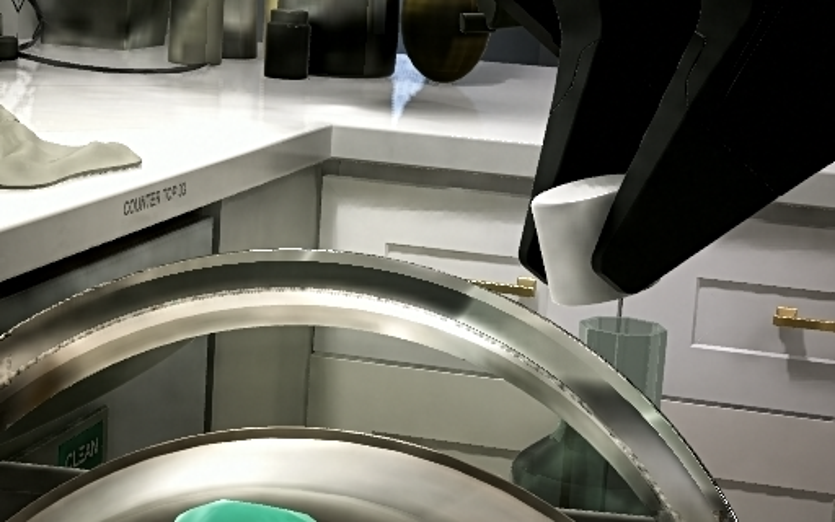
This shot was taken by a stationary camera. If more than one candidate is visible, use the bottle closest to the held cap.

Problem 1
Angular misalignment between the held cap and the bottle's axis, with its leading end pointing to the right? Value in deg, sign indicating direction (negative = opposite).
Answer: 16.9

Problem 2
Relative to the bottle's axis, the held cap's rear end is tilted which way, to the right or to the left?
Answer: Left

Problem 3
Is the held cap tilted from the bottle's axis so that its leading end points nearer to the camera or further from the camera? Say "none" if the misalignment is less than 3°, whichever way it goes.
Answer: Further

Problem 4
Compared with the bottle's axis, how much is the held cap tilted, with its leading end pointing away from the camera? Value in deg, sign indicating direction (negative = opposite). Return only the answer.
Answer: 3.7
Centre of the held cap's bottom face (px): [607, 288]
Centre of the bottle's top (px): [623, 325]
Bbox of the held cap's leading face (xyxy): [551, 270, 662, 306]
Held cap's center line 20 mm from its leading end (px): [585, 193]
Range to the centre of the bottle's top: 38.4 cm
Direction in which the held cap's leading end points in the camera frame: [0.23, 0.95, 0.21]
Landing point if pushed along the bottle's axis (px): [603, 326]
